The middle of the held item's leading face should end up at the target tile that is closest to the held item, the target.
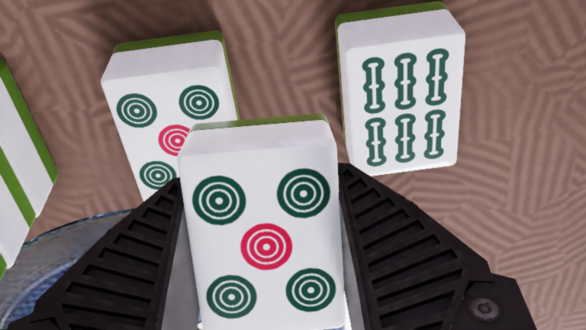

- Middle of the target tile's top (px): (177, 141)
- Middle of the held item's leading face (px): (266, 204)
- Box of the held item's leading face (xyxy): [189, 111, 336, 288]
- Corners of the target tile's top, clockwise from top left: (97, 78), (218, 62), (246, 193), (143, 207)
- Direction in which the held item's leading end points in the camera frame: [-0.04, -0.33, 0.94]
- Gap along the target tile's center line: 31.4 mm
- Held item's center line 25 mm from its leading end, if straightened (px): (269, 272)
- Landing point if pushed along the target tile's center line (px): (264, 140)
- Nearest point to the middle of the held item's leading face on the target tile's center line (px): (165, 205)
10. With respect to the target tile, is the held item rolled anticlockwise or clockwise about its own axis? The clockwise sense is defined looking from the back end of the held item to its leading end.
Clockwise
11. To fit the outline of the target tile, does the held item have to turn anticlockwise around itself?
Yes
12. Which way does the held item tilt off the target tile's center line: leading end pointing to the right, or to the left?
Right
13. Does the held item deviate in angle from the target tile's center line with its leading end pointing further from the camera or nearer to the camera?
Further
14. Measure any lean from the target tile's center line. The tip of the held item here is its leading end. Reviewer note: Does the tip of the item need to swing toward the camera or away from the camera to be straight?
The tip needs to swing 17.2° toward the camera.
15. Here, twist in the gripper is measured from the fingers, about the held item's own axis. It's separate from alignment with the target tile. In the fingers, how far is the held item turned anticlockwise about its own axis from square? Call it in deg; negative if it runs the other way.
-0.6
